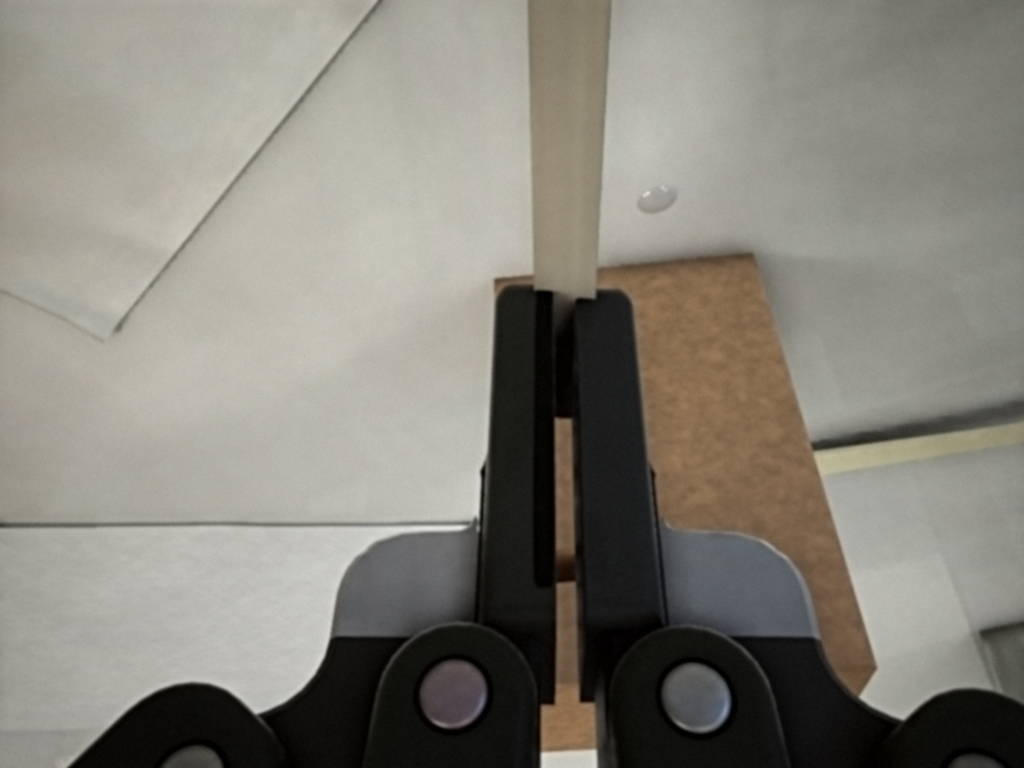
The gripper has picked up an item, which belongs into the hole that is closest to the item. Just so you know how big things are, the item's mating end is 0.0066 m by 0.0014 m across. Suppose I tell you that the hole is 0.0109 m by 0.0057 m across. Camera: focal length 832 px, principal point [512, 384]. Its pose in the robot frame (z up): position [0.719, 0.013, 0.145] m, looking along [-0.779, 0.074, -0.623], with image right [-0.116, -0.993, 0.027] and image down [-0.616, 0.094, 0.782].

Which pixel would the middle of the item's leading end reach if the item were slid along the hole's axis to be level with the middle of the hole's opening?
[577, 540]
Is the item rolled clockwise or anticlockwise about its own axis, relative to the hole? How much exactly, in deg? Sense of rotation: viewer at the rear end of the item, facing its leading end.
clockwise, 9°
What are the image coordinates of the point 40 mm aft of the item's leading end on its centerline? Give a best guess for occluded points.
[568, 133]
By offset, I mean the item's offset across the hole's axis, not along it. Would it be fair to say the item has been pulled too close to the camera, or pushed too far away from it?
pushed
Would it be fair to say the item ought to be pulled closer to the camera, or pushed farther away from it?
pulled
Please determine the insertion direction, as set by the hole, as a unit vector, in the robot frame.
[-1.00, 0.00, 0.00]
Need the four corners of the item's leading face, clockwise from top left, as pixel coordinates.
[541, 409], [585, 413], [584, 421], [540, 417]
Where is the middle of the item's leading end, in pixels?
[563, 415]
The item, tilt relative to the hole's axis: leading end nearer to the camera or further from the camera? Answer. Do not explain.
nearer
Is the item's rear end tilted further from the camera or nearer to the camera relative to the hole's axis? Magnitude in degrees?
further, 3°
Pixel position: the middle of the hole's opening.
[574, 564]
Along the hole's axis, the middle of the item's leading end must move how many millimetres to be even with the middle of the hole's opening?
33.7 mm
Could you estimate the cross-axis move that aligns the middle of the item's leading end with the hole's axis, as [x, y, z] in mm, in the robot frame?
[0.0, 0.8, 4.0]
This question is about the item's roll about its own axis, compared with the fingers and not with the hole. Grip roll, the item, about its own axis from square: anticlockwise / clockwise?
clockwise
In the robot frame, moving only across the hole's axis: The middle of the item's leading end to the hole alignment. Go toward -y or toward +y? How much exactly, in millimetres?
+y, 0.8 mm
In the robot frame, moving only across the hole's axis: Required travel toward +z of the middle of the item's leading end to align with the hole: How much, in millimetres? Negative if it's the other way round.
+4.0
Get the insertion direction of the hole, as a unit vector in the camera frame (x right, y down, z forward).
[0.12, 0.62, 0.78]
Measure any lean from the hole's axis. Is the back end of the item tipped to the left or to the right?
right
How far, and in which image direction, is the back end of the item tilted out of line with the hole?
5° to the right
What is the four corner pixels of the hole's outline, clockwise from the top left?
[538, 550], [608, 545], [611, 579], [540, 584]
